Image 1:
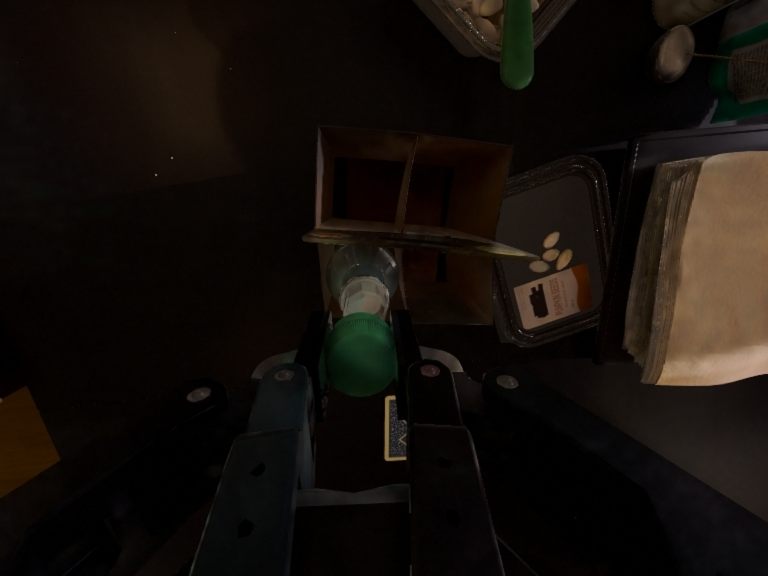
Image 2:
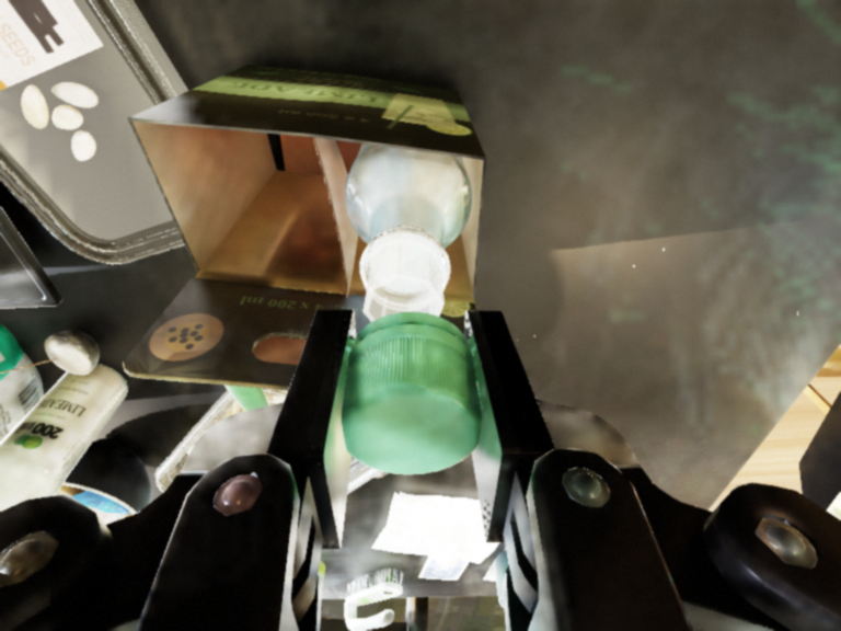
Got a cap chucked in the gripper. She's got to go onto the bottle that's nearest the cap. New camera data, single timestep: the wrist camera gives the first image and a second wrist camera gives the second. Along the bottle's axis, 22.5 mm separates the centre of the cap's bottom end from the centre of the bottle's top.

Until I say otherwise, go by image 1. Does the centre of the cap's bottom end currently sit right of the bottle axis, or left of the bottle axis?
left

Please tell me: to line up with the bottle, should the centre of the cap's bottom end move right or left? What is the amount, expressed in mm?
right, 2 mm

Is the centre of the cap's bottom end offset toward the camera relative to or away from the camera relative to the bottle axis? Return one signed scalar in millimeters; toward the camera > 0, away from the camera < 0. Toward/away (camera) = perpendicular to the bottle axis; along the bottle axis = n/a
-4

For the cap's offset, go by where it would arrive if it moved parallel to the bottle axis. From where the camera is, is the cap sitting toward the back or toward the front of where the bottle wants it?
back
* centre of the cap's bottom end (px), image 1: x=361, y=341
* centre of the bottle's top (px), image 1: x=365, y=311
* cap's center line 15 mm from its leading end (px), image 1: x=361, y=360
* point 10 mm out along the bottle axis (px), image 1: x=366, y=319
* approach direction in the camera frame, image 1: [-0.08, -0.27, 0.96]
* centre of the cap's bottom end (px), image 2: x=410, y=358
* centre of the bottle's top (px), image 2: x=403, y=307
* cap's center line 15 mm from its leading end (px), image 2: x=411, y=418
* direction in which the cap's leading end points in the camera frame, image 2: [-0.03, -0.62, 0.79]
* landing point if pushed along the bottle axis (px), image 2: x=411, y=295
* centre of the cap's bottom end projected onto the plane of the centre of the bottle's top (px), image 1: x=360, y=320
